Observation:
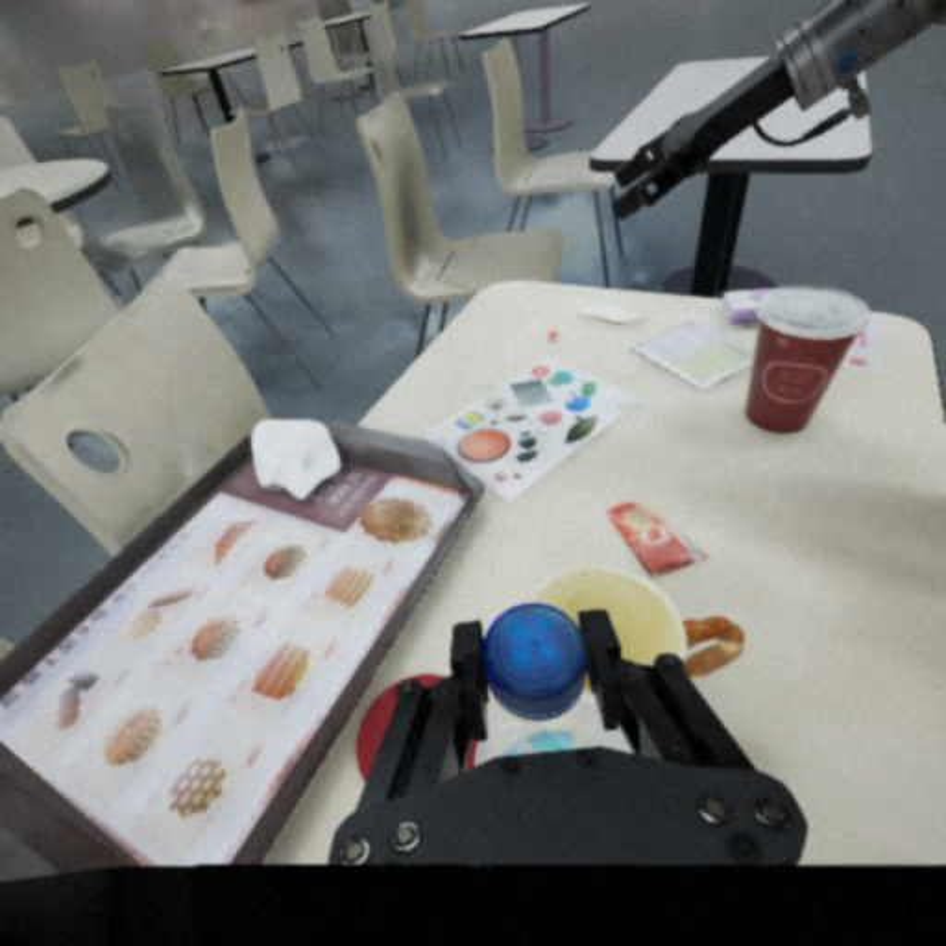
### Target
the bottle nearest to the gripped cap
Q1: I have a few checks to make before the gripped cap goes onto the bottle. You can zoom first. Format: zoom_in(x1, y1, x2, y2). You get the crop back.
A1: zoom_in(460, 560, 700, 800)
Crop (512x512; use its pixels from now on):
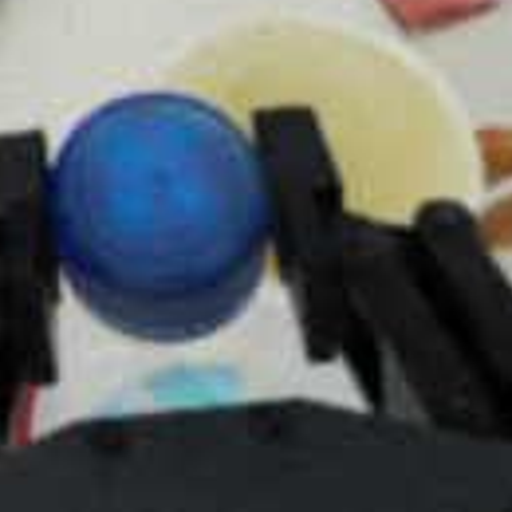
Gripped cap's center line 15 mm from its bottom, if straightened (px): (157, 188)
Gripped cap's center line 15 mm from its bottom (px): (157, 189)
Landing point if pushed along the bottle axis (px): (166, 304)
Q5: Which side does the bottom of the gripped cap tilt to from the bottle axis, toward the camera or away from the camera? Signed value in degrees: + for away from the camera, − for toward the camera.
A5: 1
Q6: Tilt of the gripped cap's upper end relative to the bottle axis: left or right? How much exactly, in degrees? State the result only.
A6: 0°
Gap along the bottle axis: 0.0232 m
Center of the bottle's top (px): (203, 345)
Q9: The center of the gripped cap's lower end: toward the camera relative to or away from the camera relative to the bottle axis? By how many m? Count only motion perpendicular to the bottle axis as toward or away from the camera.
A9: Away, 0.0066 m
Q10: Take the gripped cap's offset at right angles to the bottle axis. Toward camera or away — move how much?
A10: 6.6 mm toward the camera.
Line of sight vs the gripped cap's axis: 25°
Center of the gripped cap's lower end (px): (161, 238)
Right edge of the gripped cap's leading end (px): (267, 236)
